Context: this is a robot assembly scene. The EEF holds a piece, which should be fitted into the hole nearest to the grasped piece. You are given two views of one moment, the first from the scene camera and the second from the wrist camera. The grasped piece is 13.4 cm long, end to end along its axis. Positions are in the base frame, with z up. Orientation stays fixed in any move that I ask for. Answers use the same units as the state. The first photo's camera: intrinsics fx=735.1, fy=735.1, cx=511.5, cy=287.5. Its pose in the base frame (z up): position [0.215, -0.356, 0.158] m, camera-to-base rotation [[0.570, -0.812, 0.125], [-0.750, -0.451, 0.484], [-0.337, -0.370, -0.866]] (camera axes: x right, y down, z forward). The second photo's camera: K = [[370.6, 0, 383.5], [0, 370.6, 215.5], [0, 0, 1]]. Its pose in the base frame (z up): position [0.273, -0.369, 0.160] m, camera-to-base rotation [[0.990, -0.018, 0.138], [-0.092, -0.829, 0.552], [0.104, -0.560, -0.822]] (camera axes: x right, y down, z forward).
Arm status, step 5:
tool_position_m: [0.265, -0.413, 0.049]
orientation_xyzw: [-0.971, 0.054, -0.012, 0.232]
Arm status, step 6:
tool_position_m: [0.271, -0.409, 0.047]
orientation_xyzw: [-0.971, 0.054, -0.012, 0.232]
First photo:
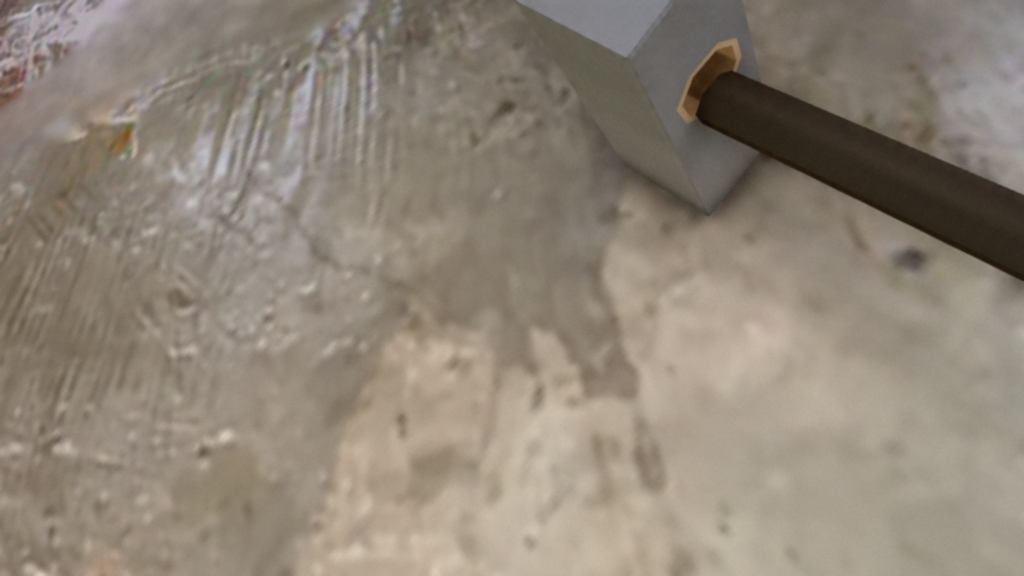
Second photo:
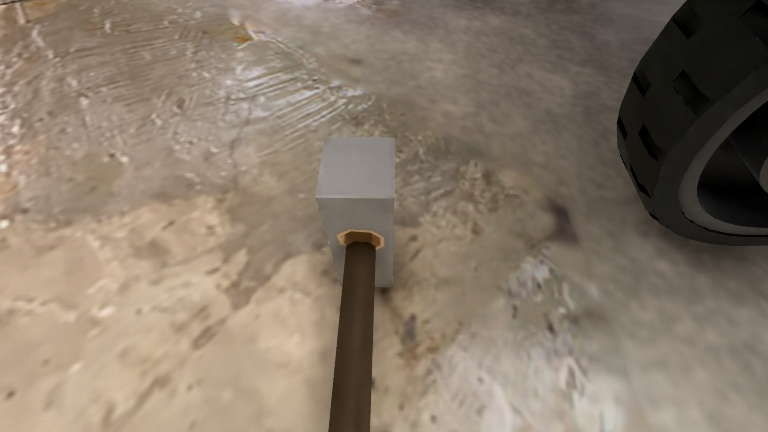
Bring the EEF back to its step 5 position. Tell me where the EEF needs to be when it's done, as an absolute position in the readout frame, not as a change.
[0.265, -0.413, 0.049]
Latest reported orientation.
[-0.971, 0.054, -0.012, 0.232]
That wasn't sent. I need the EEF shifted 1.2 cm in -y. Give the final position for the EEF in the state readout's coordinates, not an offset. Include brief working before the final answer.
Now at [0.271, -0.409, 0.047]
Move by [0.000, -0.012, 0.000]
x: 0.271 + 0.000 = 0.271
y: -0.409 - 0.012 = -0.421
z: 0.047 + 0.000 = 0.047
Answer: [0.271, -0.421, 0.047]
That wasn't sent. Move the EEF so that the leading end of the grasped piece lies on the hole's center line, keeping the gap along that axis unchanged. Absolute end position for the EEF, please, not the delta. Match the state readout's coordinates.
[0.271, -0.409, 0.052]
